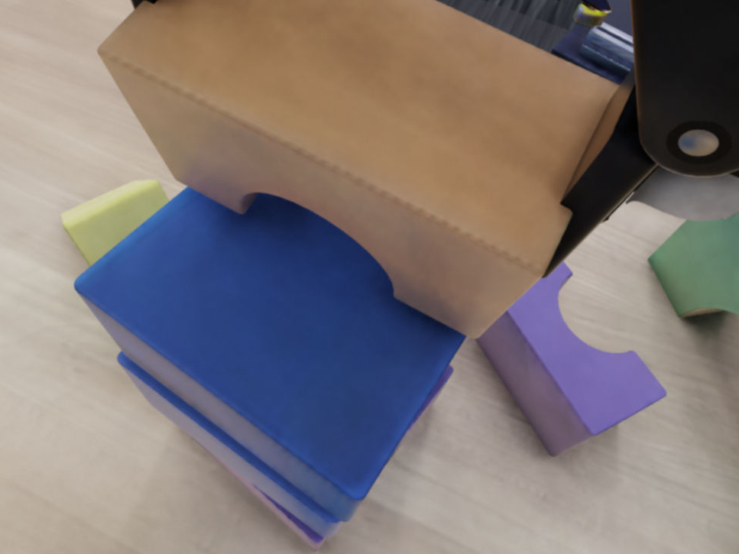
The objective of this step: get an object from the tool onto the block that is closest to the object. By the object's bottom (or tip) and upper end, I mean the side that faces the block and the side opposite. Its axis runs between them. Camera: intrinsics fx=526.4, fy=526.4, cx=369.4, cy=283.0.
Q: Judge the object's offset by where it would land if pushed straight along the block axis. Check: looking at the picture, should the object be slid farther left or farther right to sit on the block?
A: Farther left

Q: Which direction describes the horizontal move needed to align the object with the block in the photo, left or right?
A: Left

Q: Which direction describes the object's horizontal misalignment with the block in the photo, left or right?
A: Right

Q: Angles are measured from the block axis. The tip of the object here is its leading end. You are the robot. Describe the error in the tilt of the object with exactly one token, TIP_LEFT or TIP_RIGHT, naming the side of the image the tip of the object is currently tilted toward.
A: TIP_RIGHT

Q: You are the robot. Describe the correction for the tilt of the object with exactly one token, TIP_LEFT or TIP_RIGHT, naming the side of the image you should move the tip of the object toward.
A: TIP_LEFT

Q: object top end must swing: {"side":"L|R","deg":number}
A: {"side":"R","deg":4}

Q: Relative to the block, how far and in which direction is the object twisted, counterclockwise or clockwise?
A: It's twisted 5° counterclockwise.

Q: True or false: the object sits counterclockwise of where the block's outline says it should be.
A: True.

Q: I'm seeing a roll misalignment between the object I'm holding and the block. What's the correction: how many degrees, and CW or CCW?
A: 5° CW

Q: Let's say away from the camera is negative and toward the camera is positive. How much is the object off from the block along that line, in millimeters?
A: -12 mm

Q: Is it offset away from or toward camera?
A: Away

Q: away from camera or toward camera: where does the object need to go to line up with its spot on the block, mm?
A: toward camera, 12 mm

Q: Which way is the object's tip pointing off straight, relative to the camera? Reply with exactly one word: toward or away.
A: away
